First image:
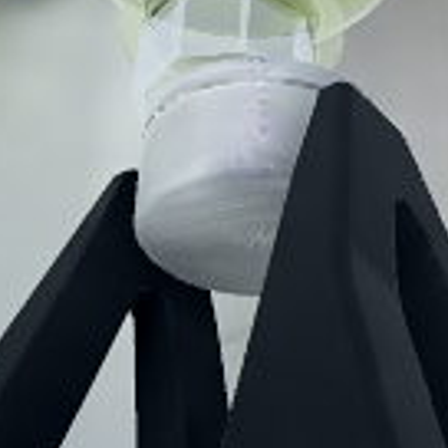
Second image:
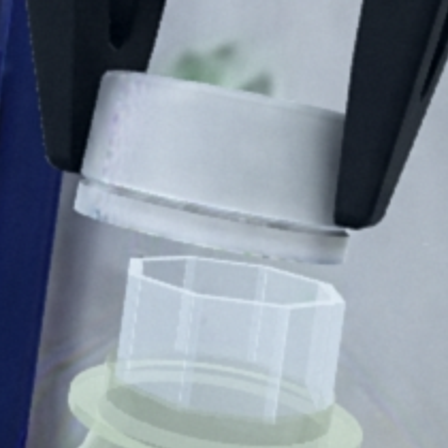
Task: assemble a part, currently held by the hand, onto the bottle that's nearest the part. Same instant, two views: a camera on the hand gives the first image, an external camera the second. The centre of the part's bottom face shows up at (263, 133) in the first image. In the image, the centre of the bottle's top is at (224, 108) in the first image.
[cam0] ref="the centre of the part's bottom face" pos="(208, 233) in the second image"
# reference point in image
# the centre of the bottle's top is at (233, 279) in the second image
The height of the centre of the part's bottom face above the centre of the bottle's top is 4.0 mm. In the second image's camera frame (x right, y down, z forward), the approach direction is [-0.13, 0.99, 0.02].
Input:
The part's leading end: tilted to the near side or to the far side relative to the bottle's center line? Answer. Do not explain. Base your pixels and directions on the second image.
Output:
near side
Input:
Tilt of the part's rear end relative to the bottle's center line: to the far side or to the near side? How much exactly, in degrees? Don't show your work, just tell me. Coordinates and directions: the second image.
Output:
3.2 degrees to the far side
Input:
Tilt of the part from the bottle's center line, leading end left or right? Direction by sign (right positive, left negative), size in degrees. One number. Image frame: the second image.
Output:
-3.4
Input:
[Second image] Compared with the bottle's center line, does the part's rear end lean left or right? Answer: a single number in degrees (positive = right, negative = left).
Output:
+3.4
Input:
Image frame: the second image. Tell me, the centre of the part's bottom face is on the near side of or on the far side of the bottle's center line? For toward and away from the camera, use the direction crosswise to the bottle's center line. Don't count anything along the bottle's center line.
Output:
far side
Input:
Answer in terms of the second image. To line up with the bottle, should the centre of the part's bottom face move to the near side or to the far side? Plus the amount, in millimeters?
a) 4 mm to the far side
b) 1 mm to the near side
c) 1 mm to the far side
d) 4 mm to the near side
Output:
d
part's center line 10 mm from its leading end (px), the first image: (261, 198)
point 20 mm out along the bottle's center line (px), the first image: (214, 233)
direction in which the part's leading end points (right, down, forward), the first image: [0.04, -0.75, 0.66]
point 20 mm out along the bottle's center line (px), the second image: (257, 97)
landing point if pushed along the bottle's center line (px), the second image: (204, 268)
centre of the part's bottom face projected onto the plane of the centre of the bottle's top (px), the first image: (264, 110)
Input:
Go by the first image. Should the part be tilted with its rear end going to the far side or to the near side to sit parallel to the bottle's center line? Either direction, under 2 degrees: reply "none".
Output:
near side
